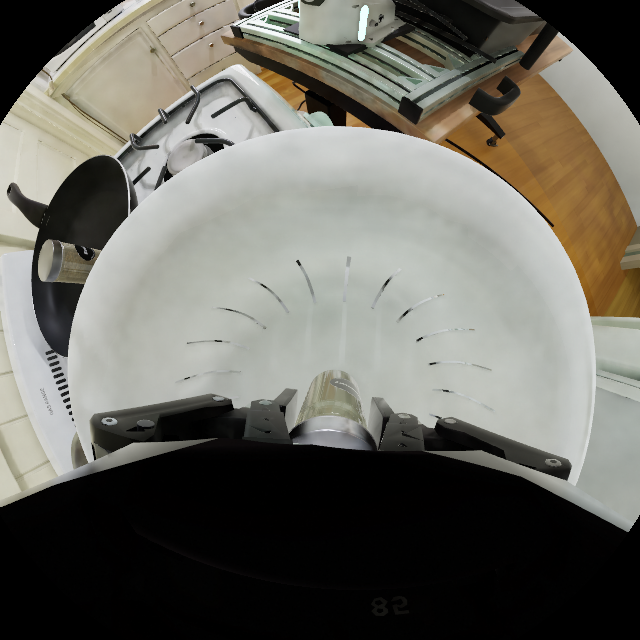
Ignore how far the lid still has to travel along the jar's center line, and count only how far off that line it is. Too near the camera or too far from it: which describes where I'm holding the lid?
Too near the camera.
